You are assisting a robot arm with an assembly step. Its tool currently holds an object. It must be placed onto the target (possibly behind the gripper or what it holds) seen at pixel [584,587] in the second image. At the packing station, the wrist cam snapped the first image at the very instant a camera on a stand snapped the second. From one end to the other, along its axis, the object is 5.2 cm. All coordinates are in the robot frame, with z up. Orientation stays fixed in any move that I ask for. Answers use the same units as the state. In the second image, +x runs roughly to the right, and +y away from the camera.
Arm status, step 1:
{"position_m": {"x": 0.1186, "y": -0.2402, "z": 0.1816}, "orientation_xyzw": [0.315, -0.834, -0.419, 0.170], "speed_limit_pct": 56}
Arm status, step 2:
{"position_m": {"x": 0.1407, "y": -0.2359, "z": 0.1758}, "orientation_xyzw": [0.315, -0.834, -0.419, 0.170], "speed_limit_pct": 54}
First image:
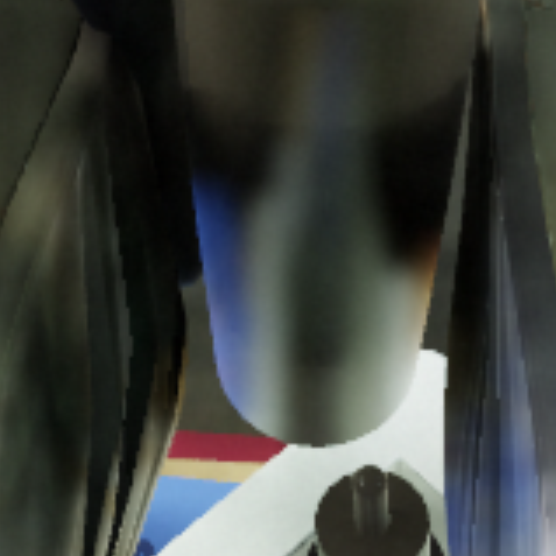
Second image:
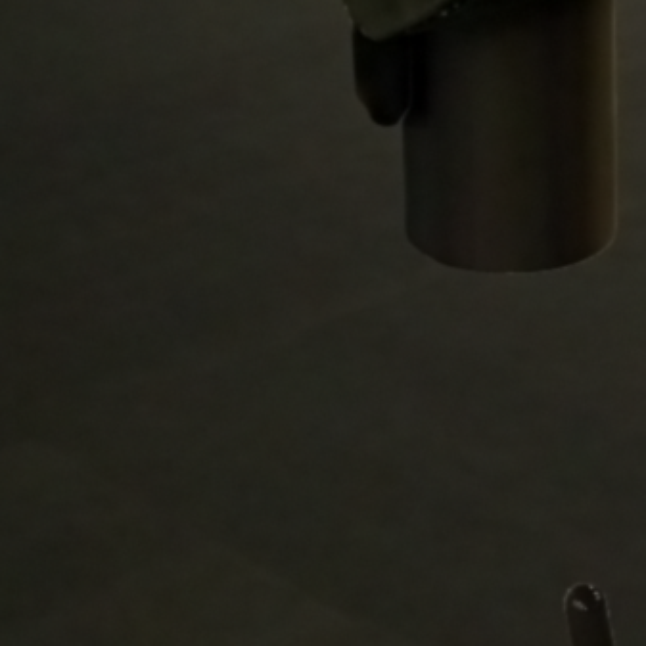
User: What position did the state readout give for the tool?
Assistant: {"x": 0.1407, "y": -0.2359, "z": 0.1758}
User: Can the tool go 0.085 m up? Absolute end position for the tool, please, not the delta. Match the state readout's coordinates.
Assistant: {"x": 0.1407, "y": -0.2359, "z": 0.2608}
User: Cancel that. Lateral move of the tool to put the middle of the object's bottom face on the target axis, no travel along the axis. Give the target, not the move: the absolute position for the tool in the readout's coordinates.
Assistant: {"x": 0.1447, "y": -0.2346, "z": 0.1758}
